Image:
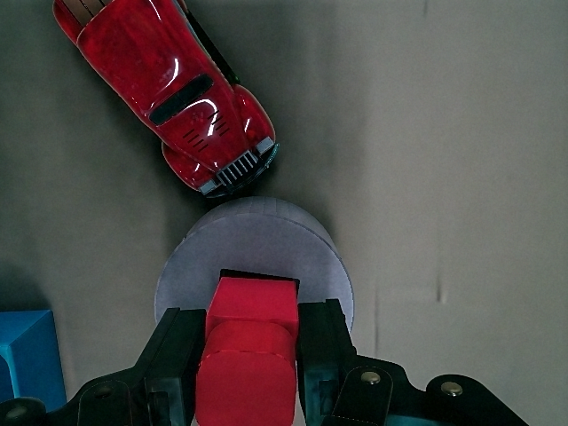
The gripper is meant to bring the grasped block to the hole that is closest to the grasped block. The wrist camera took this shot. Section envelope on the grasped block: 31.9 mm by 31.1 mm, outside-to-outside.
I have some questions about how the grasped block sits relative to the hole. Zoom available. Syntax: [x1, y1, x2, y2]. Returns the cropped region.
[150, 186, 390, 426]
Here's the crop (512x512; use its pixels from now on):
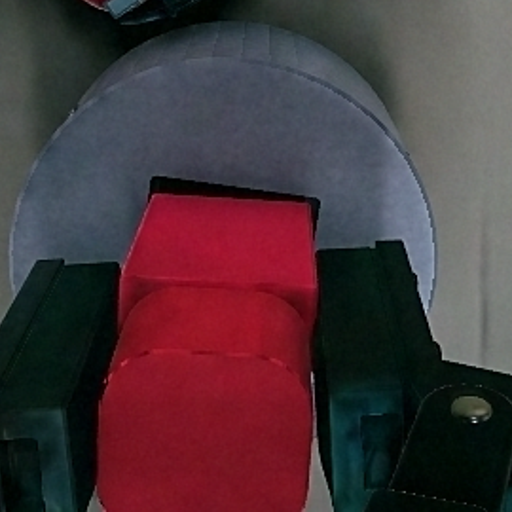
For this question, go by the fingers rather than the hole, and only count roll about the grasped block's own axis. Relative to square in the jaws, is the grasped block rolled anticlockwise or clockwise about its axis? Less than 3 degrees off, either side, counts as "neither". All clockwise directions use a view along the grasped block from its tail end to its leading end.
clockwise
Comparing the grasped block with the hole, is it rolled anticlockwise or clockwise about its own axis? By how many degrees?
5 degrees anticlockwise
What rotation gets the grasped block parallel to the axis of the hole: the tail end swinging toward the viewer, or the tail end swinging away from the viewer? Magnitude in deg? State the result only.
1 degree away
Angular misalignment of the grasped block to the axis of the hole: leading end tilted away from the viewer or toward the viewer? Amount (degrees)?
1 degree away
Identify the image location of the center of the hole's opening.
(224, 267)
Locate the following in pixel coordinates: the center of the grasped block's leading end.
(226, 274)
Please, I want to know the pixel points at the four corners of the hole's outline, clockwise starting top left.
(151, 175), (321, 198), (294, 356), (130, 334)
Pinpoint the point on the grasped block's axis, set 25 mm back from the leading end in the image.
(219, 334)
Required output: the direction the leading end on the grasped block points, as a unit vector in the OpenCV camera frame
[-0.01, -0.18, 0.98]
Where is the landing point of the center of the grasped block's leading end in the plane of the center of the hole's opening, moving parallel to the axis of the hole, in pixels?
(227, 268)
